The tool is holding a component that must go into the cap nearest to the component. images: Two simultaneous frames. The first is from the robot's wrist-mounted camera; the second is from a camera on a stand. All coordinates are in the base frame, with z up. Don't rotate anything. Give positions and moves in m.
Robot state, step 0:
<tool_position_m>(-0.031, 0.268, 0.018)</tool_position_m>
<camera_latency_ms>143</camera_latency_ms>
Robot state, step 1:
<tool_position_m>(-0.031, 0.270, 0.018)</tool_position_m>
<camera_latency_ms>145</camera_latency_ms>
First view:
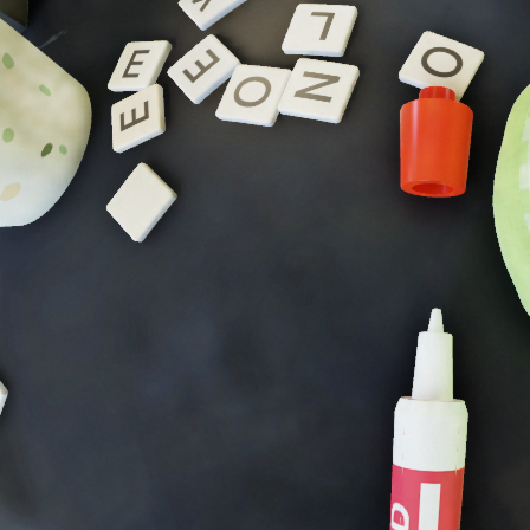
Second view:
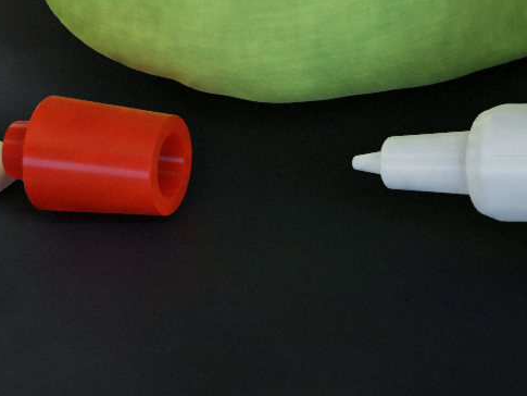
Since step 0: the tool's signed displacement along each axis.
(0.000, 0.002, 0.000)

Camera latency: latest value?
145 ms

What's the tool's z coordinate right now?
0.018

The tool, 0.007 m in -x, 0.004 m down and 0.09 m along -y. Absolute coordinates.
(-0.038, 0.180, 0.014)
